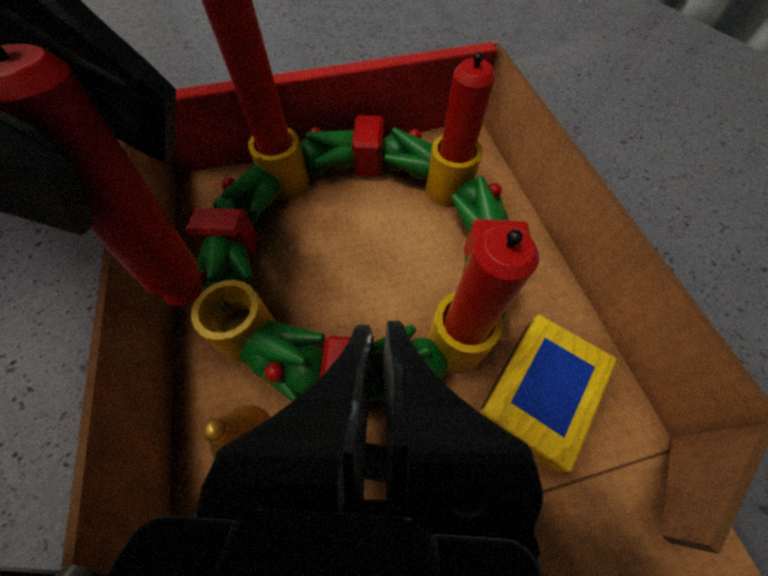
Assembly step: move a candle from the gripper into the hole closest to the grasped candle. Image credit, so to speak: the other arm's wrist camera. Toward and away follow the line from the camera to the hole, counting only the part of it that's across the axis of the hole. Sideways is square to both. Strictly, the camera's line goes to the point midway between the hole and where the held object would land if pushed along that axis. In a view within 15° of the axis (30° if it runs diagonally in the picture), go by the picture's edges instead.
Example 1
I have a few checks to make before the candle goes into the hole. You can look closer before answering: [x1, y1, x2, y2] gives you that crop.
[70, 120, 340, 390]
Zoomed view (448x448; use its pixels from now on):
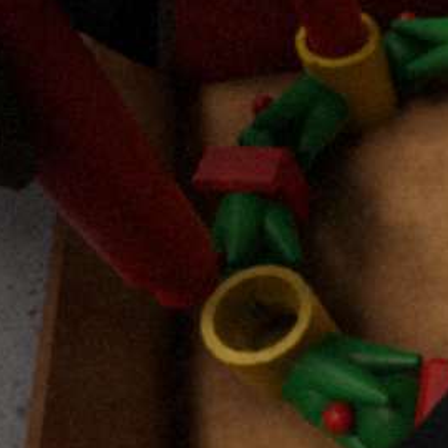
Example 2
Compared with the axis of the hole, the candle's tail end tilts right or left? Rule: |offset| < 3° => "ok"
right
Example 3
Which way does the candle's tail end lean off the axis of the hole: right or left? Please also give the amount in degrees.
5.6° right
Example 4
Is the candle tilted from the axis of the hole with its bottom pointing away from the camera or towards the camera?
towards
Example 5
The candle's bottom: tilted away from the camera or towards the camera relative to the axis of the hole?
towards
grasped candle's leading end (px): (190, 285)
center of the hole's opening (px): (257, 312)
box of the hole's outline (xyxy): [213, 275, 300, 352]
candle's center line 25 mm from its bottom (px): (124, 200)
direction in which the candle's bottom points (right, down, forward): [-0.03, 0.56, 0.83]
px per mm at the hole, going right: 4.9
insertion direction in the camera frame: [0.00, 0.47, 0.88]
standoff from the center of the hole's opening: 12.6 mm
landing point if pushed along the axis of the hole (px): (219, 312)
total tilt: 6.2°
